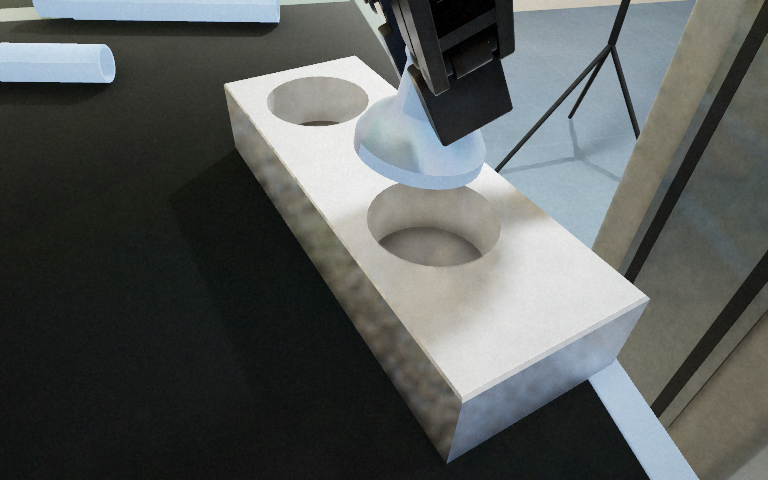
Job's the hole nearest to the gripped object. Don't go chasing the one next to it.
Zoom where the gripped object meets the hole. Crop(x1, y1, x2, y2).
crop(240, 60, 580, 400)
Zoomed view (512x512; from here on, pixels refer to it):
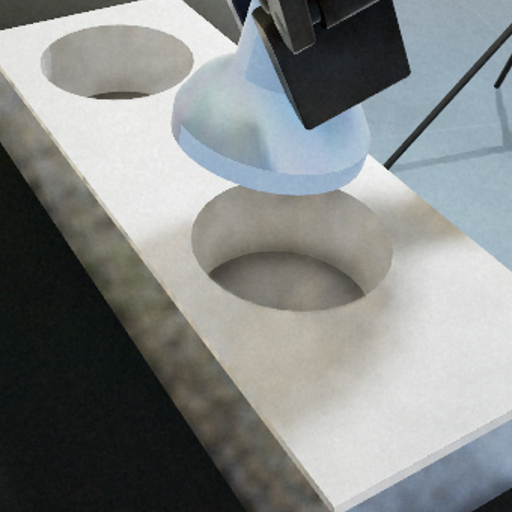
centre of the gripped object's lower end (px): (268, 136)
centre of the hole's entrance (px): (291, 238)
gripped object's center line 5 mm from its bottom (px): (274, 112)
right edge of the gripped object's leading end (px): (364, 157)
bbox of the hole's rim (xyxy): [191, 178, 392, 310]
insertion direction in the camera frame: [-0.03, 0.73, 0.69]
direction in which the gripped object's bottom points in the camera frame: [-0.17, 0.75, 0.64]
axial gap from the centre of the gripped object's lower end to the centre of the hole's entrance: 17 mm
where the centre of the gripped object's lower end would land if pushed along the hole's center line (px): (261, 209)
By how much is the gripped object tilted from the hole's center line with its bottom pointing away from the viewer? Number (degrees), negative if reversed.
-4
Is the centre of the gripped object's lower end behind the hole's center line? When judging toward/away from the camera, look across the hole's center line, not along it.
yes
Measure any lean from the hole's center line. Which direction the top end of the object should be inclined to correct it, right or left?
It should be inclined to the left.
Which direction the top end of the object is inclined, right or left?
It is inclined to the right.
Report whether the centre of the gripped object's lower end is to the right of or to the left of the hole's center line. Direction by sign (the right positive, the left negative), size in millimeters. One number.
-6
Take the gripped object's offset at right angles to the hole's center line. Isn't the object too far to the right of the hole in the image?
No
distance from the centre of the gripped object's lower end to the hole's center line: 10 mm
